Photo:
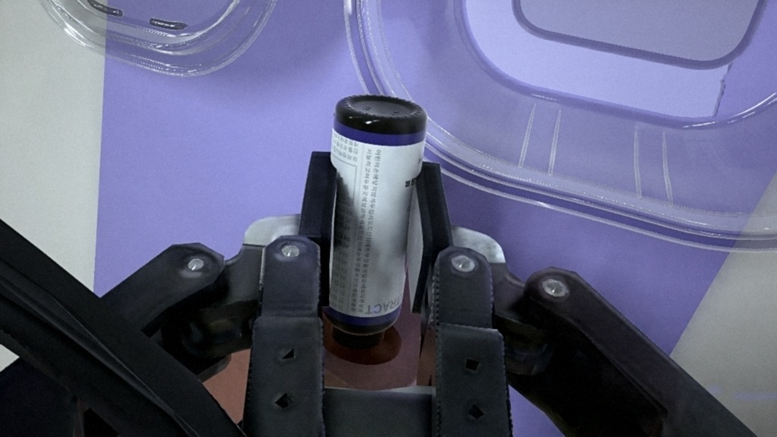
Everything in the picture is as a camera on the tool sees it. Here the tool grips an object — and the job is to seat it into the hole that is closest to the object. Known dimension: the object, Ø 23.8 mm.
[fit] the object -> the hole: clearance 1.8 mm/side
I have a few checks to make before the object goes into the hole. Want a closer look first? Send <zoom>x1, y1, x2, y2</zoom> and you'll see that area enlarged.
<zoom>150, 7, 580, 437</zoom>
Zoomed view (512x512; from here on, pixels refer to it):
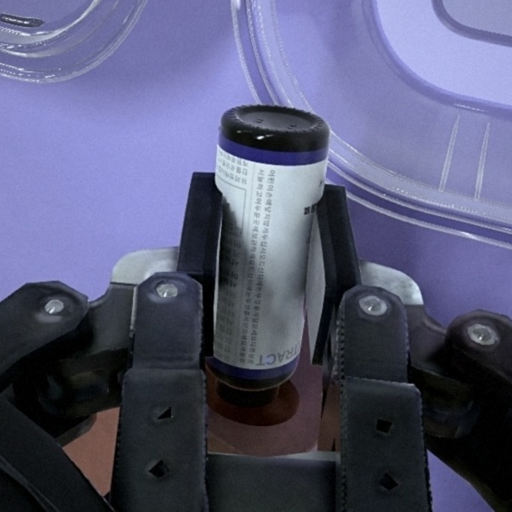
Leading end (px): (247, 387)
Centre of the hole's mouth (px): (248, 389)
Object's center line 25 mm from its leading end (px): (256, 302)
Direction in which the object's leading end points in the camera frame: [-0.11, 0.89, 0.43]
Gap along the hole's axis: 2 mm
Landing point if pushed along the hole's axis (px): (244, 395)
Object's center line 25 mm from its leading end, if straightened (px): (271, 304)
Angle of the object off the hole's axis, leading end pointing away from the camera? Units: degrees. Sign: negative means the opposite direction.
1
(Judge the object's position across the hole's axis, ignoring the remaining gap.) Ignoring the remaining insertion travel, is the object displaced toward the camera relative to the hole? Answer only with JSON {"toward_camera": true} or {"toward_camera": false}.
{"toward_camera": true}
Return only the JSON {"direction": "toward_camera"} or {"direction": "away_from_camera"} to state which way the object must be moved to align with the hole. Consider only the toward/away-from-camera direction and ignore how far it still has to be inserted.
{"direction": "away_from_camera"}
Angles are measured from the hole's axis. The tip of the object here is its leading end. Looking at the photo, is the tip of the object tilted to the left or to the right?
To the right.
